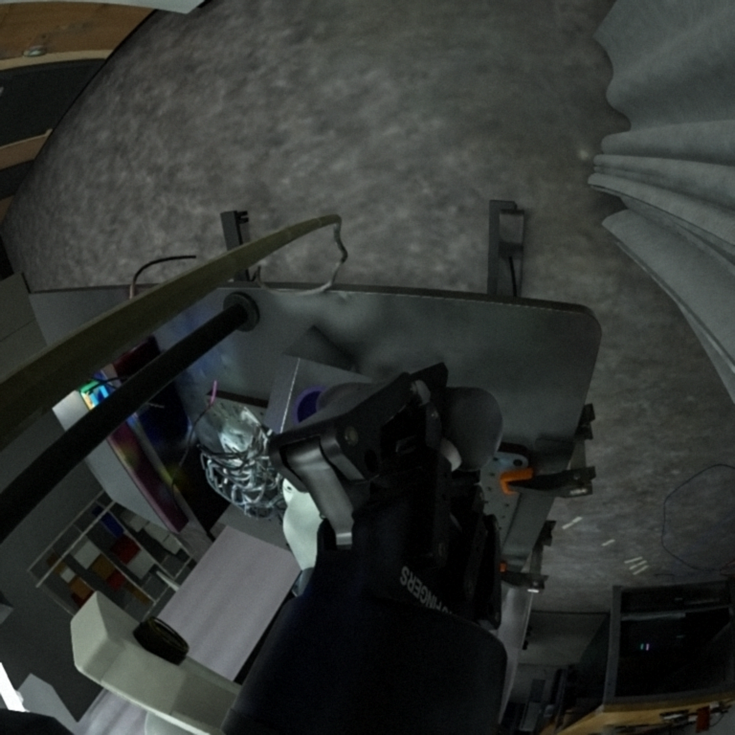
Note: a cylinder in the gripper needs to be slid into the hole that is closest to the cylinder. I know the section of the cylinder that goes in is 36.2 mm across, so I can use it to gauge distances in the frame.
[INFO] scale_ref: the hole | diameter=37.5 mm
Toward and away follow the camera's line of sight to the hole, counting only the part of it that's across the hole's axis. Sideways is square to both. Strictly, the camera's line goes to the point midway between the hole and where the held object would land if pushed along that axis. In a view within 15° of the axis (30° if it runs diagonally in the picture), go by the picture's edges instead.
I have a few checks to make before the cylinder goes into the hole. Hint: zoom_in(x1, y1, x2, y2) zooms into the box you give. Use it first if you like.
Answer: zoom_in(230, 360, 370, 500)
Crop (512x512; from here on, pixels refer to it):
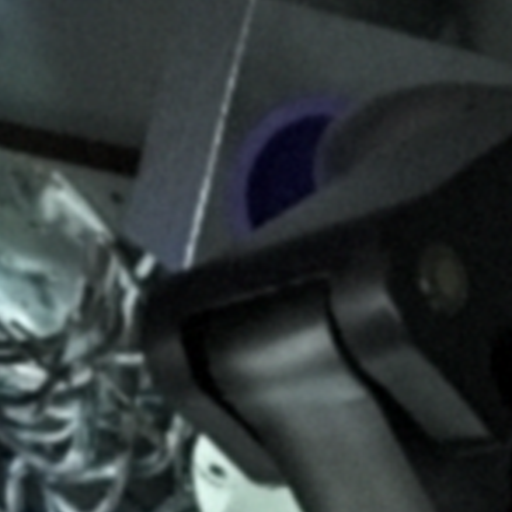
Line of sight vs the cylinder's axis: 28.0 deg
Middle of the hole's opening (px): [317, 191]
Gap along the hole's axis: 33.3 mm
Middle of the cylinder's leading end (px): [362, 164]

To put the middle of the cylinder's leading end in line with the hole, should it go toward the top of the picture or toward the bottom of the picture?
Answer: Down

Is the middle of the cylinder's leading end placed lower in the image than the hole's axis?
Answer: No

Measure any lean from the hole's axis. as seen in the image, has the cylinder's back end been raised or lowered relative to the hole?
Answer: it's been raised.
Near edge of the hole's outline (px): [252, 163]
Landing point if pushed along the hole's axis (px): [299, 139]
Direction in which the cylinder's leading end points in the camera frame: [-0.55, -0.01, 0.84]

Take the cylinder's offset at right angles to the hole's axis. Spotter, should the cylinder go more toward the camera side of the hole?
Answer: No

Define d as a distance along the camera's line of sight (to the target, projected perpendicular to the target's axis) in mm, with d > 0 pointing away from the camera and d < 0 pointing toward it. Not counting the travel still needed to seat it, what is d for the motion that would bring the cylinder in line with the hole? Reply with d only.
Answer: 9.9
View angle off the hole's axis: 27.9 deg
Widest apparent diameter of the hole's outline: 155 px
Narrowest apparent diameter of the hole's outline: 137 px
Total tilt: 5.0 deg
